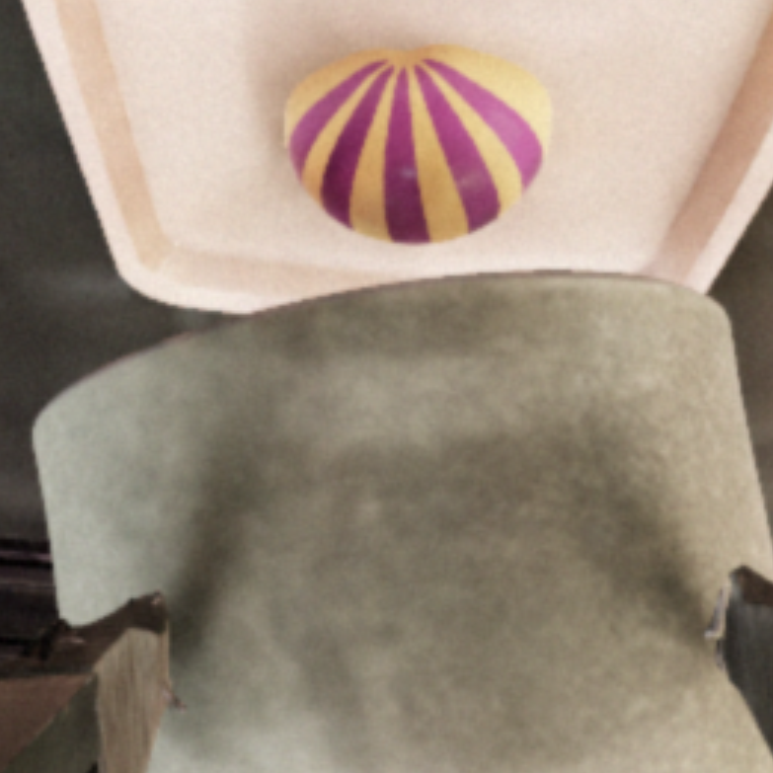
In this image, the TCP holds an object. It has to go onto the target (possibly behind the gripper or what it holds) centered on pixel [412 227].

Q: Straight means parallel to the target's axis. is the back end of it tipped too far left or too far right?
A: right
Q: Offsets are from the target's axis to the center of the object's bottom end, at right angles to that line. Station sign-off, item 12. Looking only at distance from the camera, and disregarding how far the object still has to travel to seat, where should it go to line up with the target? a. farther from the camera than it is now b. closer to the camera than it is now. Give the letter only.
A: a
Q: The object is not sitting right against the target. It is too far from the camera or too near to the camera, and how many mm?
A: Too near to the camera, by 2.3 mm.
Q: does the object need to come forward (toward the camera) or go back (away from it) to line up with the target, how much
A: back, 2.3 mm
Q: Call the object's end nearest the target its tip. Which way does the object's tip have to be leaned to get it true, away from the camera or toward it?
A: Away
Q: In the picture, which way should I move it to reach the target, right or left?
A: right
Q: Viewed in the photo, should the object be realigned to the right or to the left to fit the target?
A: Right
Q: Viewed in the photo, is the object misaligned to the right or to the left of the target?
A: Left
